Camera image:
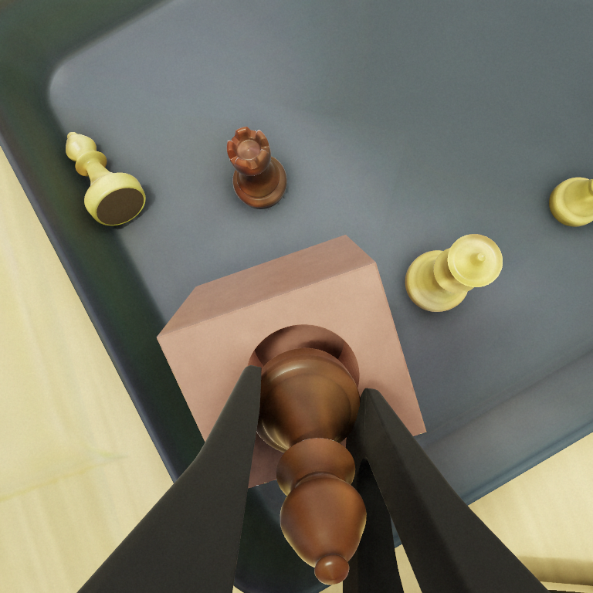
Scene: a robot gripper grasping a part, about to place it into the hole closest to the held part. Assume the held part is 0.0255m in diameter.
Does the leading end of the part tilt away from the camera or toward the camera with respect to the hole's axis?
toward
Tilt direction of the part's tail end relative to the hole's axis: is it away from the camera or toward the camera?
away
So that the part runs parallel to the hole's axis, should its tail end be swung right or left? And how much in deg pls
left, 1.9°
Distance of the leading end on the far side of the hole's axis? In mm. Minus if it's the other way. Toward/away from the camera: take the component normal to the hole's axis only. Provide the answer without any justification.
2.0
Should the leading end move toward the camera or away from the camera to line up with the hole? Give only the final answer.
toward
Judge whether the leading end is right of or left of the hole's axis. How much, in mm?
left, 0.3 mm
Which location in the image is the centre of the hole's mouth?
(302, 378)
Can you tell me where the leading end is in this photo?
(302, 391)
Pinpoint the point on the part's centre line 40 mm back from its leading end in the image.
(323, 521)
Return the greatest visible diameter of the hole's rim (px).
114 px
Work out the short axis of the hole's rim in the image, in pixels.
103 px
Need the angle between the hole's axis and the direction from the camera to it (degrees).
26.3°
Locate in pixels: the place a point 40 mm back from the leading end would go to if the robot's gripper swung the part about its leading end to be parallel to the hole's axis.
(314, 514)
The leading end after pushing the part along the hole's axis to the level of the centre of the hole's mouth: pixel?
(302, 385)
